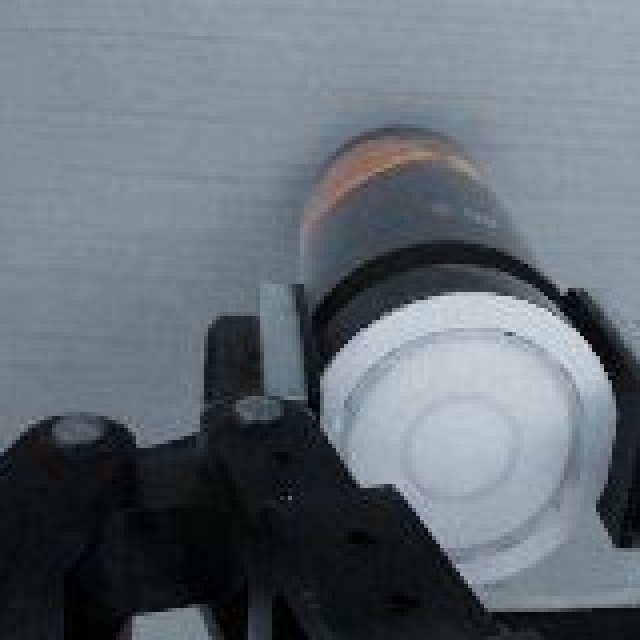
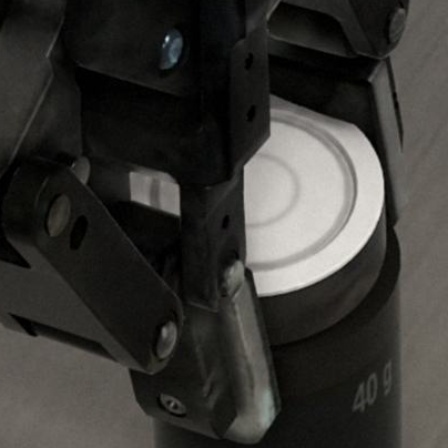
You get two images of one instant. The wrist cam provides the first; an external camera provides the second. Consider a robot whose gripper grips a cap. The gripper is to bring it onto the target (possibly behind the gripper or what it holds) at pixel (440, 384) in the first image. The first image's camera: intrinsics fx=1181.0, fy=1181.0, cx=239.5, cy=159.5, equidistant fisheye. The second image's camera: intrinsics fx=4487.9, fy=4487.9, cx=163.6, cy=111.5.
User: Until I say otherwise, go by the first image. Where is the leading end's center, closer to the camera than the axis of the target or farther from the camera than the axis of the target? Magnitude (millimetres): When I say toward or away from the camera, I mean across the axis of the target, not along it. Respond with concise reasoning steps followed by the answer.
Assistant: The first image: leading end at (444, 410), target at (440, 384)
The second image: leading end at (254, 242), target at (269, 259)
Let g be the gap along the axis, d the offset away from the first image's camera, and s the offset to the right in the first image
s ≈ -0.3 mm
In the first image it looks 3.4 mm out along the axis: 0.4 g + 0.91 d = 3.4
In the second image it looks 2.7 mm out along the axis: 0.68 g + 0.16 d - 0.72 s = 2.7
Solving: g = 3.1 mm, d = 2.4 mm
So: Farther, 2.4 mm
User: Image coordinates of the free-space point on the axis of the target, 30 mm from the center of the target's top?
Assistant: (465, 489)
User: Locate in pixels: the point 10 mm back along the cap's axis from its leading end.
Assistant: (457, 441)
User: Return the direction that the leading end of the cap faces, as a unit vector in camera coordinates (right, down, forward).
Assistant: [0.00, -0.19, 0.98]
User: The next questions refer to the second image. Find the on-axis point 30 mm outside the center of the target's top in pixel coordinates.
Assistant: (262, 123)
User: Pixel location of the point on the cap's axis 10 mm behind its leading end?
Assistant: (251, 201)
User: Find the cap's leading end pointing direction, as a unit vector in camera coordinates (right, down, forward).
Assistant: [0.06, 0.65, 0.76]
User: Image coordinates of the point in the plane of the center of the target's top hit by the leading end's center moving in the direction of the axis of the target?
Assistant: (255, 256)
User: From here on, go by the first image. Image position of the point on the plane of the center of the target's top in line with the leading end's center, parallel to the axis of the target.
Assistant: (442, 400)
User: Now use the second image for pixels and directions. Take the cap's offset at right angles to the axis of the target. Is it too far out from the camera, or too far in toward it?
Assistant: Too far out from the camera, 0.8 mm.
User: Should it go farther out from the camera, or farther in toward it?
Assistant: Farther in toward the camera, 0.8 mm.
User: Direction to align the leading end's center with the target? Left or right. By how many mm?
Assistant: Right, 2.2 mm
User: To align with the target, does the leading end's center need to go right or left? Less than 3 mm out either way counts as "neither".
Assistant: neither
